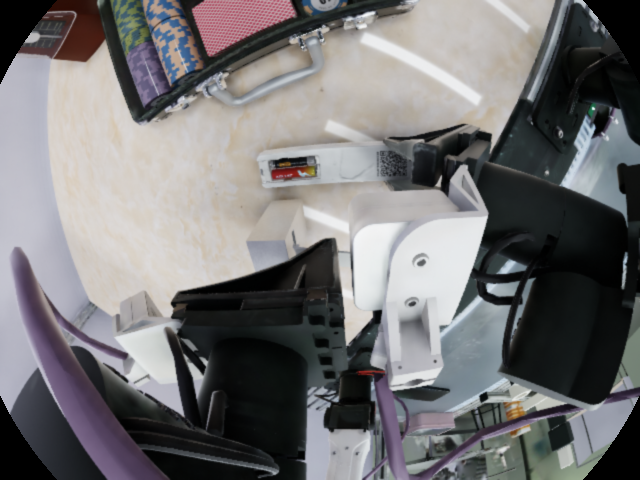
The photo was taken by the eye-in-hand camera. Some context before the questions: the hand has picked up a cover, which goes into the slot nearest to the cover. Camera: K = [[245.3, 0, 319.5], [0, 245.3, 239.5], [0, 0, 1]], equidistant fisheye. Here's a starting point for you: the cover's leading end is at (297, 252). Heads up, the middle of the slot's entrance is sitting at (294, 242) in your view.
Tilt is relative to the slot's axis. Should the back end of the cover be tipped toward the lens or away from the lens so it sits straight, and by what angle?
Away from the lens, 11.4°
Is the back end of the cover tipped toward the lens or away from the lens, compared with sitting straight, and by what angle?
Toward the lens, 11.4°
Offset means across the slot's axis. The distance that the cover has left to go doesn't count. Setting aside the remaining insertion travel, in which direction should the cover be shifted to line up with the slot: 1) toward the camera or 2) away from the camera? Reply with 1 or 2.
2
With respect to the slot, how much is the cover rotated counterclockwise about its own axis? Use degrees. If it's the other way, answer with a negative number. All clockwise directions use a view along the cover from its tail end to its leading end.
+23.1
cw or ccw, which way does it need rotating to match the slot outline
cw
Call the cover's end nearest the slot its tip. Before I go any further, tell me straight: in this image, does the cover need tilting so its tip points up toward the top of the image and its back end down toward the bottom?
No
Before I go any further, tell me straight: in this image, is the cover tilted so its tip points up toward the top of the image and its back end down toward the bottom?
Yes
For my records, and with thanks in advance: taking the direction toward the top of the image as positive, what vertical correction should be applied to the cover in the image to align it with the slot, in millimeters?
+9 mm
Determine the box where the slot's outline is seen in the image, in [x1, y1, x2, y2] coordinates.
[291, 228, 297, 257]
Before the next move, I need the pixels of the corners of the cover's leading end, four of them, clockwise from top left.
(293, 243), (302, 257), (300, 261), (291, 247)
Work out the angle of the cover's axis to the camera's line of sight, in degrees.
65.0
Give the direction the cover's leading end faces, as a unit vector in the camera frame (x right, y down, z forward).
[-0.94, -0.07, 0.34]
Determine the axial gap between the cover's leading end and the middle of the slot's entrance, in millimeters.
6
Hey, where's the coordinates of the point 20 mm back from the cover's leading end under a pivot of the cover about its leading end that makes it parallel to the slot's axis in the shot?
(319, 252)
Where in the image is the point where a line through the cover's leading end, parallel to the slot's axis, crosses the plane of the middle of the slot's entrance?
(290, 253)
